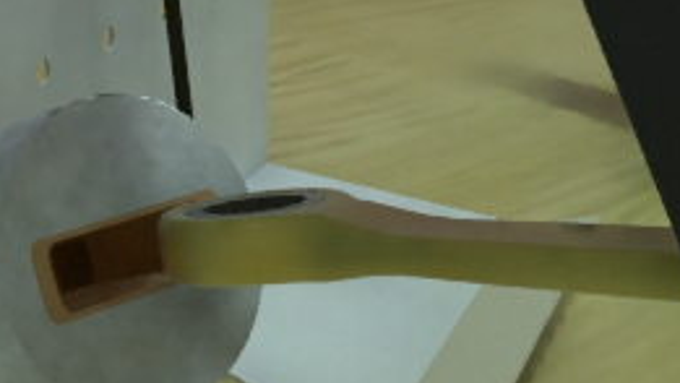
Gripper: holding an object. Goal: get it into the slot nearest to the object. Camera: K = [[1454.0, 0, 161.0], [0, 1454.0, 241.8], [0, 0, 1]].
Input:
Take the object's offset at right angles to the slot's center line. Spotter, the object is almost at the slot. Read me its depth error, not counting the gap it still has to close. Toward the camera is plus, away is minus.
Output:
-6.8 mm
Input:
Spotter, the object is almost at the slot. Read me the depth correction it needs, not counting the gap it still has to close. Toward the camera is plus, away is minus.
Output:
+6.8 mm
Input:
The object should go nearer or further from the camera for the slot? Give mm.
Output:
Nearer, 6.8 mm.
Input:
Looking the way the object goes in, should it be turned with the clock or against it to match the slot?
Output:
Against it
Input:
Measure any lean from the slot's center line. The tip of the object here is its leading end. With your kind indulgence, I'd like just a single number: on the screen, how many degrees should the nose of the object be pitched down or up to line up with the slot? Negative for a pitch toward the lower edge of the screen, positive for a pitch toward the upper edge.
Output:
-9.1°
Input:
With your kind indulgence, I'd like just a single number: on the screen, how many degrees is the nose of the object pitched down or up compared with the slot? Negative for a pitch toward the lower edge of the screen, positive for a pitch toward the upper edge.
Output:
+9.1°
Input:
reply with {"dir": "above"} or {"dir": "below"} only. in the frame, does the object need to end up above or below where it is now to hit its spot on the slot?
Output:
{"dir": "below"}
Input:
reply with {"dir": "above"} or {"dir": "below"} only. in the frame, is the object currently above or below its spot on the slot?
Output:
{"dir": "above"}
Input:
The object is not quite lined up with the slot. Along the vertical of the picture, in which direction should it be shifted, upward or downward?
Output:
Downward
